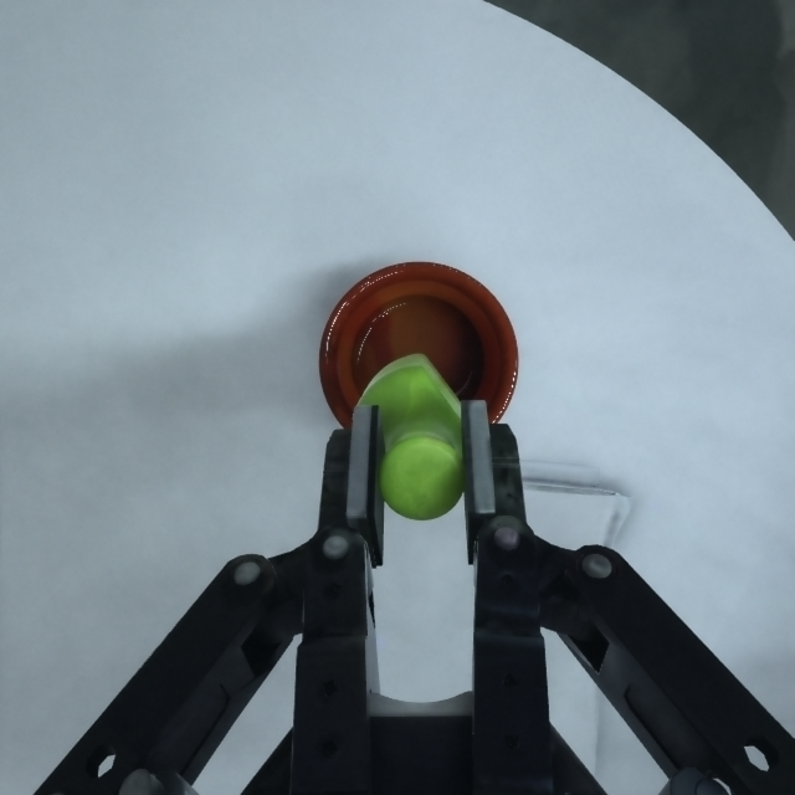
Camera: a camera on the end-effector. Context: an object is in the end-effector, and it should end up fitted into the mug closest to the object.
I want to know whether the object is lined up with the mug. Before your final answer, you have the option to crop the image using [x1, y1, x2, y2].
[190, 170, 650, 630]
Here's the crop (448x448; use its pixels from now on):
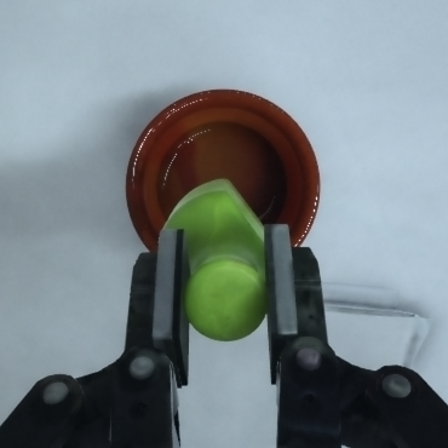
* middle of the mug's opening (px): (222, 187)
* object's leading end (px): (224, 216)
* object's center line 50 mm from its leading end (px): (224, 240)
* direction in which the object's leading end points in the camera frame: [0.04, -0.18, 0.98]
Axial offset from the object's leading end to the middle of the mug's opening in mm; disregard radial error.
Hard to tell from nearly end-on: roughly 0 to 22 mm. A side view would settle it.
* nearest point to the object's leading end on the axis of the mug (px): (222, 187)
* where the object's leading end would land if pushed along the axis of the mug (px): (224, 214)
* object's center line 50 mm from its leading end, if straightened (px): (226, 223)
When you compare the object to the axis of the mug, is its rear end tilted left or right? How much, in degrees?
left, 1°
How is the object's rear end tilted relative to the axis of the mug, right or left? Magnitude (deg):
left, 1°
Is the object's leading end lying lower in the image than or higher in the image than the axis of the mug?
lower
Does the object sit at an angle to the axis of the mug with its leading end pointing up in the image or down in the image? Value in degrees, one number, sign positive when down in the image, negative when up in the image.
-7
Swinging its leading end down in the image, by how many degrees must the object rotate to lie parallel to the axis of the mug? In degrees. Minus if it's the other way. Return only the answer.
+7
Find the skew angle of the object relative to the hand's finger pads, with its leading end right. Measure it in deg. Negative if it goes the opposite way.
0
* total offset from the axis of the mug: 12.4 mm
